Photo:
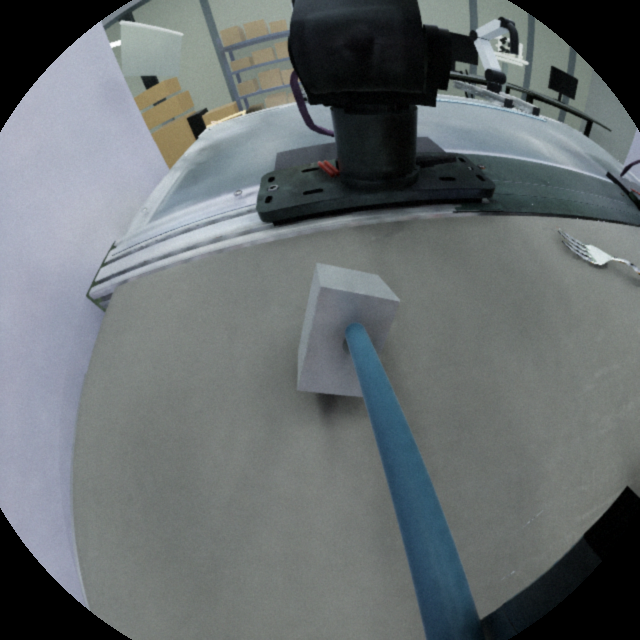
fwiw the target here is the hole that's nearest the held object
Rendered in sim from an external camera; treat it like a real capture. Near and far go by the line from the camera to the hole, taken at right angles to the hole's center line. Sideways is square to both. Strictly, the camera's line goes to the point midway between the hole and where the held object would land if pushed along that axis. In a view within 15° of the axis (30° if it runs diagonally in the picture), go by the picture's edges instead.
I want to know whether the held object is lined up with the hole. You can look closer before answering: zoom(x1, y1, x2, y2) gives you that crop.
zoom(270, 260, 430, 420)
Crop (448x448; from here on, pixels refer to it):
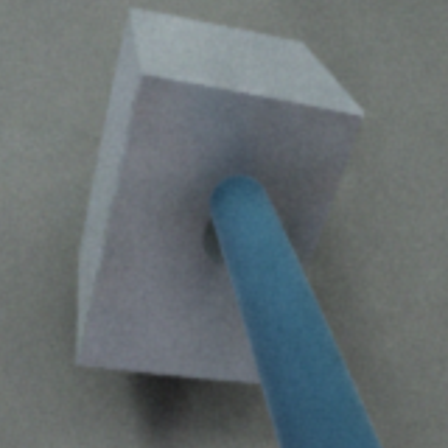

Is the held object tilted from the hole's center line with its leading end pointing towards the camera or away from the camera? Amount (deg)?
Away, 4°

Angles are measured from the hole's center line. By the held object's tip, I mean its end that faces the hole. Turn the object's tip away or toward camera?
toward

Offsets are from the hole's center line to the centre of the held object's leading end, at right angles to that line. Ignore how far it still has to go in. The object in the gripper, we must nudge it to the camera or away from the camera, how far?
Away from the camera, 5.5 mm.
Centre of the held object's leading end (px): [236, 198]
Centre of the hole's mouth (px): [240, 237]
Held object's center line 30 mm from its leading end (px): [299, 365]
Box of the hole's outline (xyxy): [202, 203, 278, 269]
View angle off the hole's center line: 34°
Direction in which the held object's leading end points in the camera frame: [-0.05, -0.39, 0.92]
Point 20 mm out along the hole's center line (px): [277, 349]
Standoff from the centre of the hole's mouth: 0.4 mm
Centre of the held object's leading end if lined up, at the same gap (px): [241, 239]
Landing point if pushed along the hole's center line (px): [235, 196]
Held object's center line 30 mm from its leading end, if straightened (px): [301, 384]
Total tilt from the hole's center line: 4°
